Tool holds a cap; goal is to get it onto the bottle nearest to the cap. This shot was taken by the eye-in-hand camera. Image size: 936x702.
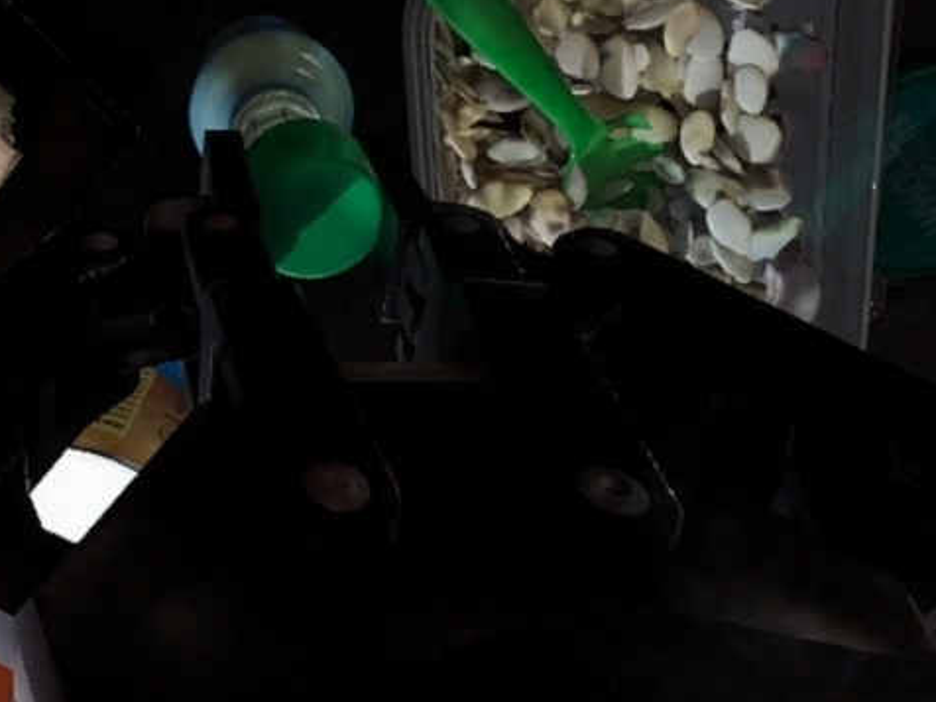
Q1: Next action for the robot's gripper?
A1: Swing the cap's rear end 5° to the left and 11° toward the top of the picture, pivoting on its leading end. Shift the cap 1.9 mm to the left. Then push it straight on.
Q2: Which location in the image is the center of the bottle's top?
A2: (284, 163)
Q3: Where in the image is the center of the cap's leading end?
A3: (300, 177)
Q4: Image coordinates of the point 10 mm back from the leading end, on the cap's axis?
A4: (308, 200)
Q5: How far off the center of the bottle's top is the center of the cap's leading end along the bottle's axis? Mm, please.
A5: Unclear from nearly end-on: probably 3 to 22 mm. A side view would settle it.
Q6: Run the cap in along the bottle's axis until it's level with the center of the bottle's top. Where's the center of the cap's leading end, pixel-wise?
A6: (294, 159)
